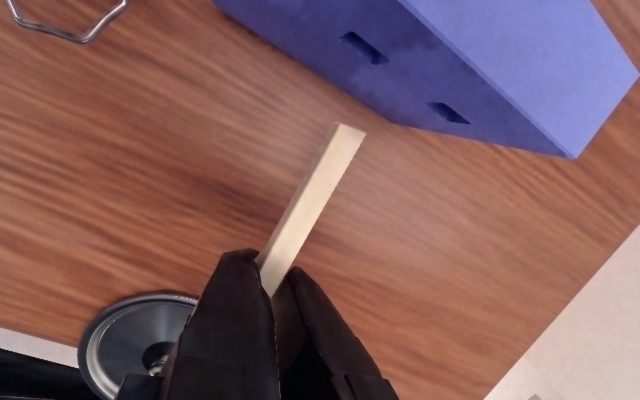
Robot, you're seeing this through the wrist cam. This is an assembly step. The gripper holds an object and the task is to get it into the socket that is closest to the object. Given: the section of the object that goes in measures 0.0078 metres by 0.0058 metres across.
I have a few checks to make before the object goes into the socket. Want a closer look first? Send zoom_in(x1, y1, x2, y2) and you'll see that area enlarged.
zoom_in(270, 0, 560, 290)
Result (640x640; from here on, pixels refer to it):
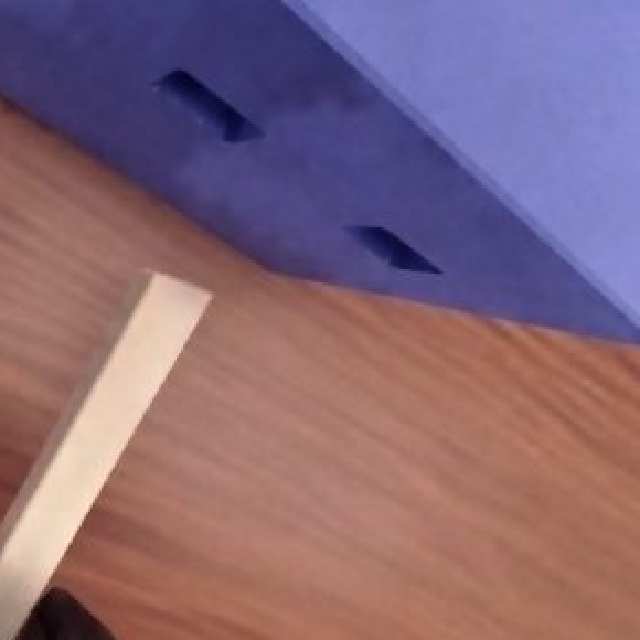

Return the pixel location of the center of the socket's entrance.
(206, 109)

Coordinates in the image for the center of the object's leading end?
(180, 275)

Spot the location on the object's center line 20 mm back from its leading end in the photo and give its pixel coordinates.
(99, 426)

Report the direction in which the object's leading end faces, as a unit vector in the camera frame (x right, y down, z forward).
[0.47, -0.86, -0.17]

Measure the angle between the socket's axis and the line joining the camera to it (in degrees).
72.2

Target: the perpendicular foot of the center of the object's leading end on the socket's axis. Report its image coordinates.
(131, 252)

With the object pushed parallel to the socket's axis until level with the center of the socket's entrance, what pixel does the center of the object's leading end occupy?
(264, 123)

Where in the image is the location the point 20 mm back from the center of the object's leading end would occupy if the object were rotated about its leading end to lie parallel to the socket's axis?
(98, 424)

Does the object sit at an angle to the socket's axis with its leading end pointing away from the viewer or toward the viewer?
Away

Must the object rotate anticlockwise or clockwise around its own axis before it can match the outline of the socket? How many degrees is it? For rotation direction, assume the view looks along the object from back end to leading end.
0.9° anticlockwise

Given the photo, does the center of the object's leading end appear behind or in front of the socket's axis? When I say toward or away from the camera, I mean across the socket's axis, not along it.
In front

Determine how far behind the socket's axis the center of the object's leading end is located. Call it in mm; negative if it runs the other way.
-5.5

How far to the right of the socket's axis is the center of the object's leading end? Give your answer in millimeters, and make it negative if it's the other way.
6.5

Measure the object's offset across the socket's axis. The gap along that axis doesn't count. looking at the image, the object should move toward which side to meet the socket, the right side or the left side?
the left side
